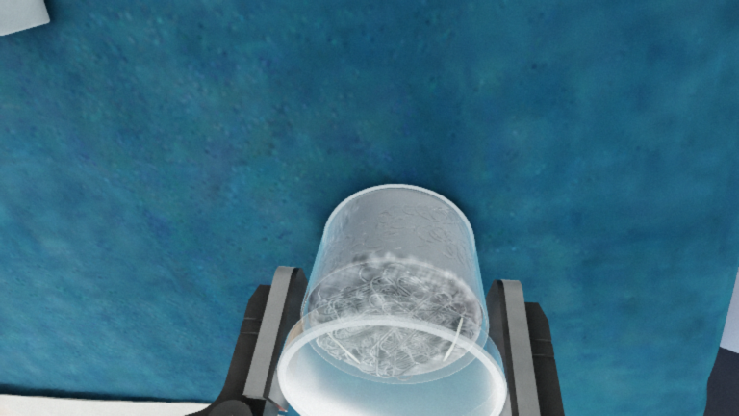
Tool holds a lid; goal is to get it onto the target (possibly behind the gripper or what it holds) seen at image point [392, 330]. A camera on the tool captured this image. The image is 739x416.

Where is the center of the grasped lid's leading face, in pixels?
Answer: (390, 369)
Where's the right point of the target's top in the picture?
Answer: (488, 338)
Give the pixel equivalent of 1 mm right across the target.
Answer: 3.3
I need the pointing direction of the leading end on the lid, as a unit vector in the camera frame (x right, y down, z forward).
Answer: [0.11, -0.58, 0.81]
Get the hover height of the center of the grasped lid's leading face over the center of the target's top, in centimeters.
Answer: 1.53 cm
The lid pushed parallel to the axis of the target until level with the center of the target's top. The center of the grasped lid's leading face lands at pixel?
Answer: (393, 325)
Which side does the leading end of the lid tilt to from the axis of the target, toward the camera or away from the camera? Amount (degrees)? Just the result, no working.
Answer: Toward, 0.7°
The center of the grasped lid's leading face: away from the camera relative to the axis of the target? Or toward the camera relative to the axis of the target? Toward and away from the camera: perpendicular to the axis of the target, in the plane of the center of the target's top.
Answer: Toward
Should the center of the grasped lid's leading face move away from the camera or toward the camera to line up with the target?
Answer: Away
